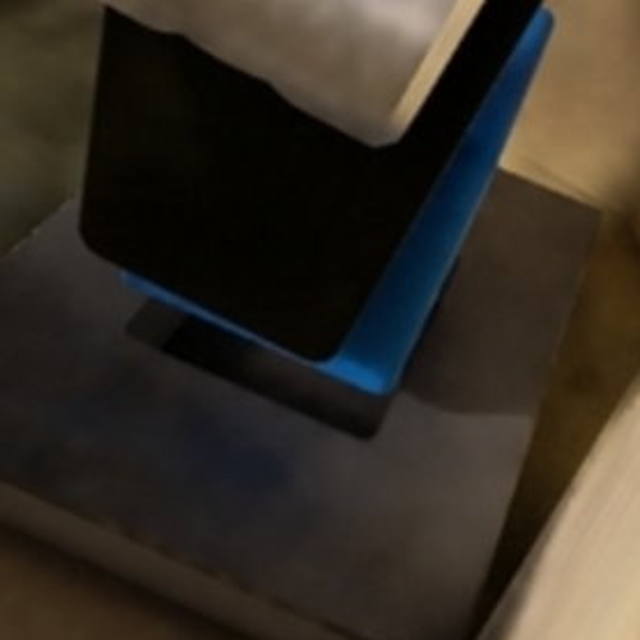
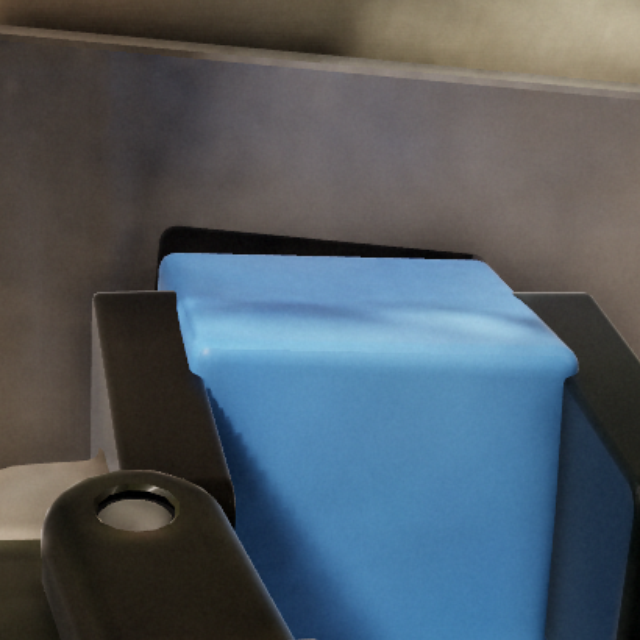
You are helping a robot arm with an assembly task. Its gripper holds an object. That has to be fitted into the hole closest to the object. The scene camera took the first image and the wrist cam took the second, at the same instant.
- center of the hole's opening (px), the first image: (310, 290)
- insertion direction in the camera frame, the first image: [-0.22, 0.60, 0.77]
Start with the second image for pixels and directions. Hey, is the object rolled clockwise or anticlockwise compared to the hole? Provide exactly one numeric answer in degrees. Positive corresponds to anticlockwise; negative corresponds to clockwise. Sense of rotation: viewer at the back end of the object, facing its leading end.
3
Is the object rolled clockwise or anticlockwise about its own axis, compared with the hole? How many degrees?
anticlockwise, 3°
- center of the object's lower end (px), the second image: (313, 402)
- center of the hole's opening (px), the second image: (308, 391)
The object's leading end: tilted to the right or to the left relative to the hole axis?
left
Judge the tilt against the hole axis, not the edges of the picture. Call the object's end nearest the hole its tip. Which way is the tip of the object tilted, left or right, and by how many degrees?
Left, 5 degrees
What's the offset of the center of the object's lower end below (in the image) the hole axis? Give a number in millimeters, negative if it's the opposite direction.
-0.3
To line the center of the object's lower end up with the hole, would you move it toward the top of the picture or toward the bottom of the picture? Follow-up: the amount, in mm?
down, 0.3 mm
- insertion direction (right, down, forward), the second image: [0.06, -0.20, 0.98]
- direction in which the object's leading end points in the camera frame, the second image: [-0.04, -0.28, 0.96]
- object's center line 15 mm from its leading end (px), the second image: (342, 459)
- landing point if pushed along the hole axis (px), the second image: (309, 388)
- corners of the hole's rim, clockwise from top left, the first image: (262, 169), (464, 256), (371, 444), (118, 332)
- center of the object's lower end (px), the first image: (311, 255)
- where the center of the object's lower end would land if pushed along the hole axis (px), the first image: (307, 288)
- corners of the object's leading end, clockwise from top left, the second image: (158, 248), (489, 256), (461, 548), (143, 542)
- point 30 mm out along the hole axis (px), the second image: (334, 479)
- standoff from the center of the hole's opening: 5.6 mm
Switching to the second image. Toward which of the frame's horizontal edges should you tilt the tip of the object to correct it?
Toward the bottom edge
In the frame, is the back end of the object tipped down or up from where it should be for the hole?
down
